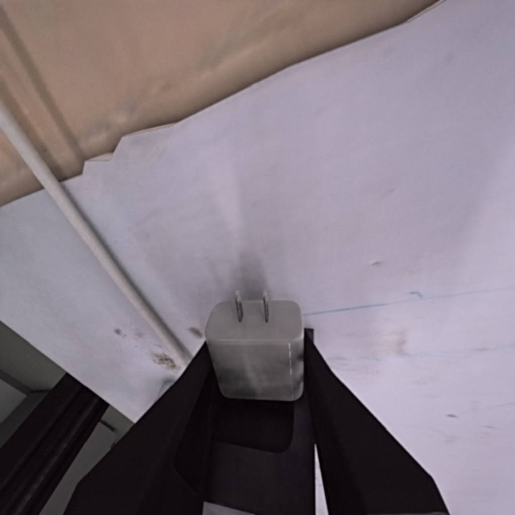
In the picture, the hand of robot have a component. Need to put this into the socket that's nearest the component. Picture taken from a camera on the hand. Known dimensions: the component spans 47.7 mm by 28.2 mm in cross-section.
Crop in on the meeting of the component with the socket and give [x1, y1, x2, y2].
[90, 235, 370, 515]
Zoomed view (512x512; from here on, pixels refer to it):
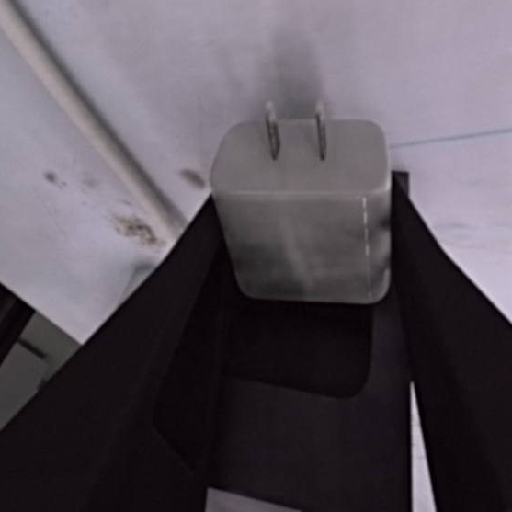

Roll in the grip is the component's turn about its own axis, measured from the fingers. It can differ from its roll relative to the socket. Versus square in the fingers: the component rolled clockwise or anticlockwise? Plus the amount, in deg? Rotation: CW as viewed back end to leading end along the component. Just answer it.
clockwise, 5.1 degrees

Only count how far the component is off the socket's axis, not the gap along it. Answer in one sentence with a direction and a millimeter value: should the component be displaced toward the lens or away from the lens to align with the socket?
It should be displaced 15 mm toward the lens.

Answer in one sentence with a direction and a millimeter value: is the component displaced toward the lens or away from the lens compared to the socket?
It is displaced 15 mm away from the lens.

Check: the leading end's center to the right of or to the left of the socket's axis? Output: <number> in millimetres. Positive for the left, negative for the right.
-12

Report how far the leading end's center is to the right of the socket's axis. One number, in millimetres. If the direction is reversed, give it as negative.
12

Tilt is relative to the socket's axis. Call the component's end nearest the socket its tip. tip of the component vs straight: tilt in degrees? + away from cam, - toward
-4.1°

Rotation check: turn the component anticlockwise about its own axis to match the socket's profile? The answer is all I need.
no

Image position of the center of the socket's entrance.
[286, 322]

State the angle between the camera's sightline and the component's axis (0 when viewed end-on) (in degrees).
33.3 degrees

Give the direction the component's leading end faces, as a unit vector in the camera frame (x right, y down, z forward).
[0.09, 0.86, 0.50]

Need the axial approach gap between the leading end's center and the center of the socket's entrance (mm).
3 mm

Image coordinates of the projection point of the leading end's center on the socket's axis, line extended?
[285, 318]

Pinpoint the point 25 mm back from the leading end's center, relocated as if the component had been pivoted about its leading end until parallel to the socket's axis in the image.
[308, 215]

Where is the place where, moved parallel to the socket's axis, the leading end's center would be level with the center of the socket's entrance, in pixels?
[315, 266]

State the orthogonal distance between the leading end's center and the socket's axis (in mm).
19 mm
